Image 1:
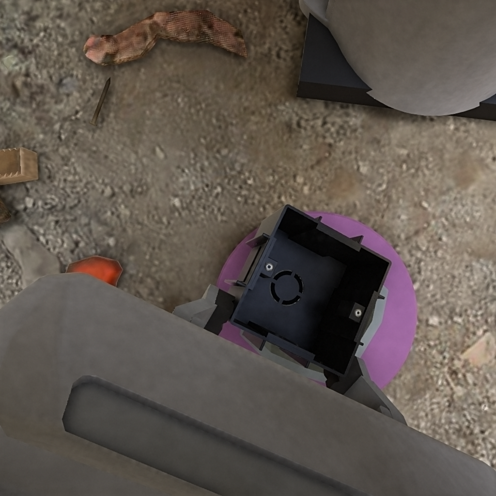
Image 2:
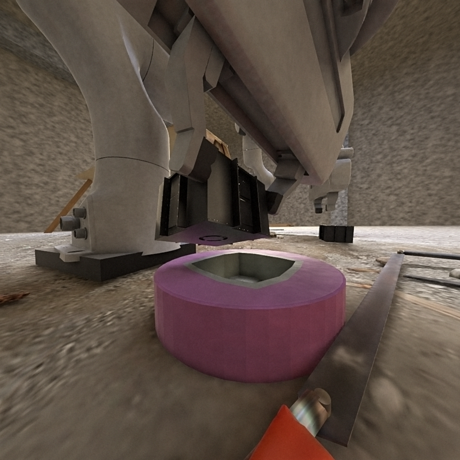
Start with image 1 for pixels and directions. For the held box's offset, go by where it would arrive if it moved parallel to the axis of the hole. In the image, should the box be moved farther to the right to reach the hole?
Yes

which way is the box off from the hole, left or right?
left

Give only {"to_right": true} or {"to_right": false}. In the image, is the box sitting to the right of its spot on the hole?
{"to_right": false}

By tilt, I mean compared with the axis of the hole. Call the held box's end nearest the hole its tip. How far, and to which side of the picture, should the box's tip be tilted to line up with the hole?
15° to the right

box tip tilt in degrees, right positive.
-15

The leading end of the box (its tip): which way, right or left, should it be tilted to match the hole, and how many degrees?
Right, 15°

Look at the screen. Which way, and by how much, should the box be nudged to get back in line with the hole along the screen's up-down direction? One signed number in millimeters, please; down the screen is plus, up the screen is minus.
+20.0 mm

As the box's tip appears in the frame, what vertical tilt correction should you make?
Tip tilted up

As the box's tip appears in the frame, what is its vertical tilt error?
Tip tilted down
